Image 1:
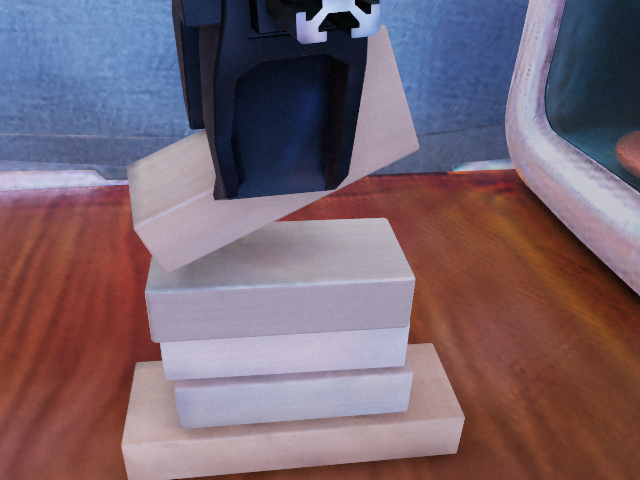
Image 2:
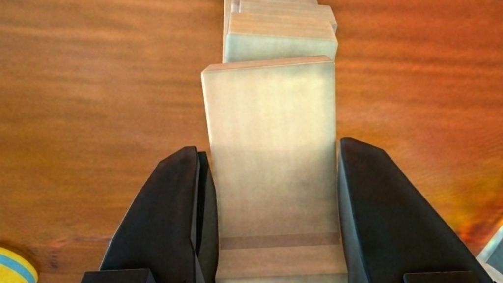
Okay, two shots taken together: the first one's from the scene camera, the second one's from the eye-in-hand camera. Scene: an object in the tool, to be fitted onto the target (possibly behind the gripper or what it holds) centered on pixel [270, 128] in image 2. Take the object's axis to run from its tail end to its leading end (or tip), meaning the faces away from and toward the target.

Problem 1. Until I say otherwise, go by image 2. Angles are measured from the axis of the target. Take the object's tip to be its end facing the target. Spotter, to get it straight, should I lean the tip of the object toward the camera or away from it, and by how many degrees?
Toward the camera, 22°
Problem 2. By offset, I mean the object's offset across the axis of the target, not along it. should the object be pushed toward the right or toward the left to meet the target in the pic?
toward the left
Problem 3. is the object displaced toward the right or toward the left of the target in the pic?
toward the right
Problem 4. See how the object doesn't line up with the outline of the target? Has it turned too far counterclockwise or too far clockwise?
counterclockwise
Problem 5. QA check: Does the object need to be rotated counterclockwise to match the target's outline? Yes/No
No
